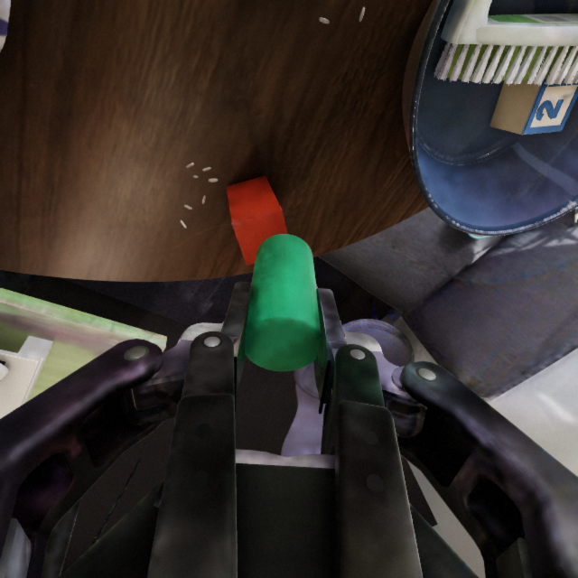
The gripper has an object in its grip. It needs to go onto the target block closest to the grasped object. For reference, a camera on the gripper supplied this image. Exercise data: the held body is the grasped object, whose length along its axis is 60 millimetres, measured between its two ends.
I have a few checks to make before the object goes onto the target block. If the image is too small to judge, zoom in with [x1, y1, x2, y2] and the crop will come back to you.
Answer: [210, 180, 420, 390]
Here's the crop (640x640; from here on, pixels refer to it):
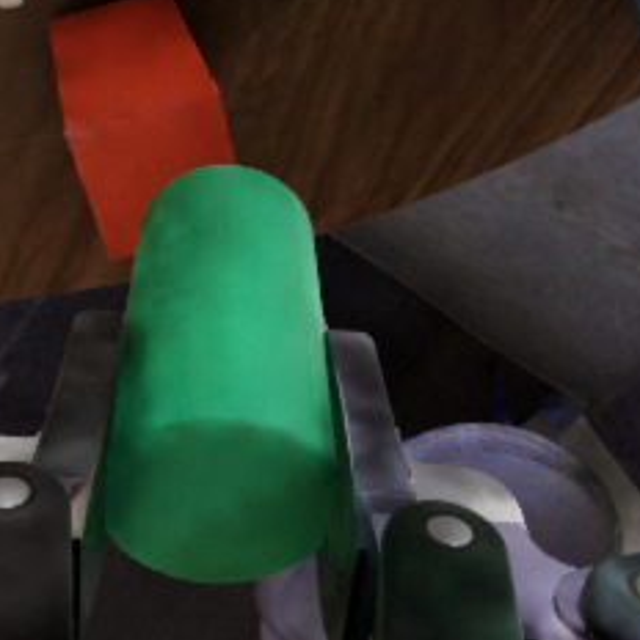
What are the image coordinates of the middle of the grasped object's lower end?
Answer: [226, 239]
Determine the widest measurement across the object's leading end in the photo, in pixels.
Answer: 173
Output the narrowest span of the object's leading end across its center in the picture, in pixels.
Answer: 146
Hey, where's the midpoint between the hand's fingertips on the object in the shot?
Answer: [221, 383]
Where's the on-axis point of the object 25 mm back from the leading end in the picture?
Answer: [223, 327]
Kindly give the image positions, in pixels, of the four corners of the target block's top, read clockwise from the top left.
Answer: [64, 135], [219, 90], [250, 223], [110, 263]
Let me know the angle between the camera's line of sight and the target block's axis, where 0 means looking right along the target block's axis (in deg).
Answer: 29.1
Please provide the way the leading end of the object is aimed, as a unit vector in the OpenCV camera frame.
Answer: [0.00, -0.60, 0.80]
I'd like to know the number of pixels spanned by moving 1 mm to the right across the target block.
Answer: 5.3
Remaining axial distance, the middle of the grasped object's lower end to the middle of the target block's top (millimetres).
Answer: 25.2 mm
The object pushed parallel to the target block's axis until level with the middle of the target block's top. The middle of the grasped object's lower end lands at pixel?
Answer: [199, 170]
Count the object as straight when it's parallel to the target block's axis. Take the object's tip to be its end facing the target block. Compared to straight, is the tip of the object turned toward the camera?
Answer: No
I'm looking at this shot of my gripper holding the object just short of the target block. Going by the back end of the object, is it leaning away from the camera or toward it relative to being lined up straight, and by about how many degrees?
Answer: Toward the camera, 4.1°
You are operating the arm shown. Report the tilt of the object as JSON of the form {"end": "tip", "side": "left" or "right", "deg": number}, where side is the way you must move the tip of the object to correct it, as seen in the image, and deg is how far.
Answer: {"end": "tip", "side": "left", "deg": 11.5}
